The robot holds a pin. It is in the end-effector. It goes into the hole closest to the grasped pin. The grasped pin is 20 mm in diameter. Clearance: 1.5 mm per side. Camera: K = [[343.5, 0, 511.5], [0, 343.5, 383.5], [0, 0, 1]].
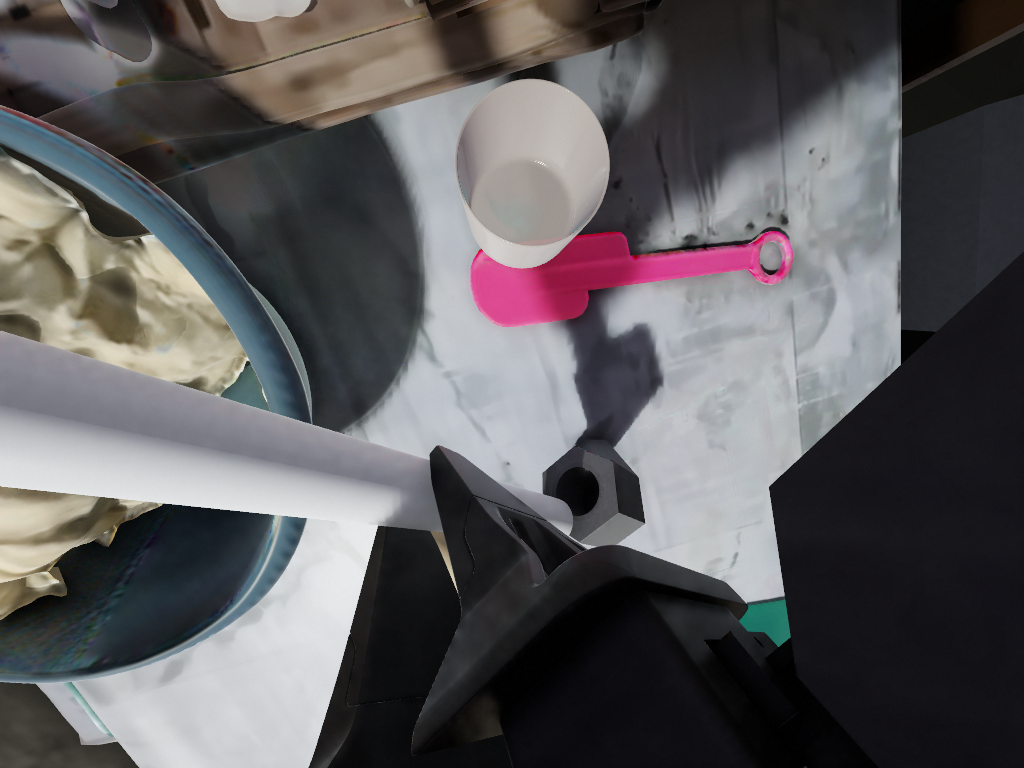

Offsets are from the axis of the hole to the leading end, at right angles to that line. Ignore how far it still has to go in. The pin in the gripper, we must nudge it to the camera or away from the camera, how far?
To the camera, 5.6 mm.
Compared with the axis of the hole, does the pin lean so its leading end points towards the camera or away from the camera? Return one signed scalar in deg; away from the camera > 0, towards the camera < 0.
2
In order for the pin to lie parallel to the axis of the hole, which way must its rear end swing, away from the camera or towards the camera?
away
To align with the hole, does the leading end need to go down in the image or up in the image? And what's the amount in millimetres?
up, 16.3 mm
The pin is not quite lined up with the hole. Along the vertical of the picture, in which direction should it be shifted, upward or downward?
Upward
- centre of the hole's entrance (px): x=576, y=490
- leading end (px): x=554, y=520
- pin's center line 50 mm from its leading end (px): x=488, y=507
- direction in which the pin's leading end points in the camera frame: [0.58, 0.39, 0.72]
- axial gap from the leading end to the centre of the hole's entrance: 3.2 mm
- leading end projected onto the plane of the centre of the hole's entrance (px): x=557, y=521
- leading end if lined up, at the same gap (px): x=573, y=489
